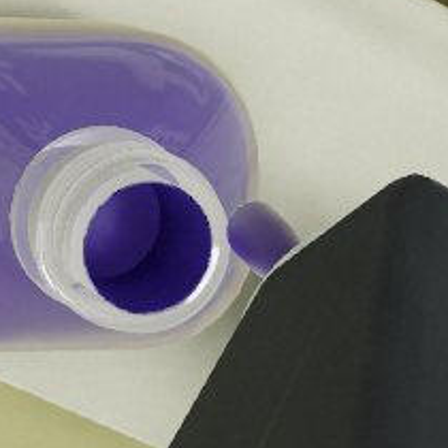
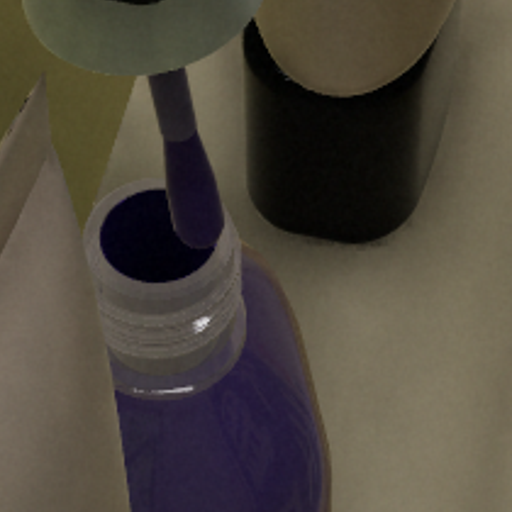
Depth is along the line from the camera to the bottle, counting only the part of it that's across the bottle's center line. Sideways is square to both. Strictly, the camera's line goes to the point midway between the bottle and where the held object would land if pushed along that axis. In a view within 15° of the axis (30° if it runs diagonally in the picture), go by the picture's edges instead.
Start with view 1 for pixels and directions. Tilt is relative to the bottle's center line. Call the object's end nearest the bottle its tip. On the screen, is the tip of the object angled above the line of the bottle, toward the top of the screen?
Yes

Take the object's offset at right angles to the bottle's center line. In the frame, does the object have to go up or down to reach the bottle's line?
It has to go down in the frame.

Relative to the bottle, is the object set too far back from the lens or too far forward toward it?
Too far back from the lens, 3.2 mm.
